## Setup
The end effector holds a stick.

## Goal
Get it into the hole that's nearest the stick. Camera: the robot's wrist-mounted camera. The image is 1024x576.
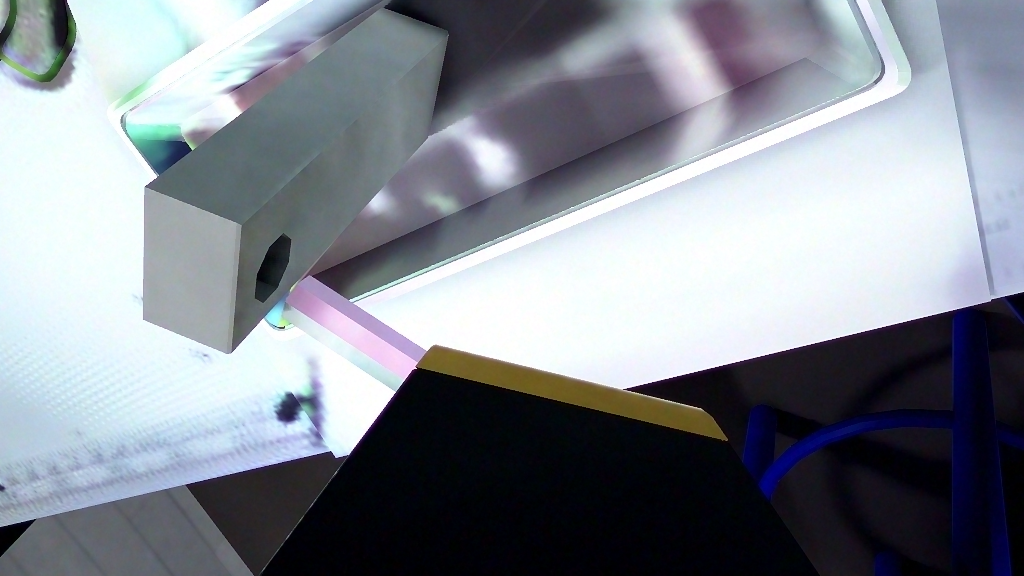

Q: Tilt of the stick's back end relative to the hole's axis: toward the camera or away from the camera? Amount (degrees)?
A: Toward, 3 degrees
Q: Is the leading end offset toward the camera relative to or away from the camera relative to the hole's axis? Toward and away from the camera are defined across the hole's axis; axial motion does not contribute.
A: Away
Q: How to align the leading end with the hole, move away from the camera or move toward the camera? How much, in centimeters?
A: Toward, 0.4 cm
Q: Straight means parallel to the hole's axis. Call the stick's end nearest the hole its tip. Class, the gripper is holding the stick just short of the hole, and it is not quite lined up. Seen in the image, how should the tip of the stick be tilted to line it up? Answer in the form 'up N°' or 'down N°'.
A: down 11°
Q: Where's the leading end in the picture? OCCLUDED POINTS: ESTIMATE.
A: (298, 297)
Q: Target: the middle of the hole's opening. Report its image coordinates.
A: (273, 268)
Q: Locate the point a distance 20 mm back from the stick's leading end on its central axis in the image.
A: (408, 369)
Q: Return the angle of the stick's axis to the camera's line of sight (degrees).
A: 70 degrees
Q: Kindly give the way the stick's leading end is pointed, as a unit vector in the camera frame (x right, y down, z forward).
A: [-0.84, -0.52, 0.18]
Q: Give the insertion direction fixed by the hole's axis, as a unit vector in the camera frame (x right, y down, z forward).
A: [-0.93, -0.36, 0.12]
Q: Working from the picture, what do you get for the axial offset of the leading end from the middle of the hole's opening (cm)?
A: 0.4 cm
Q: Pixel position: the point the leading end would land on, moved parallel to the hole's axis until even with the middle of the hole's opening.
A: (274, 288)
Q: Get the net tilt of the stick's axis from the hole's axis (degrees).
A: 11 degrees
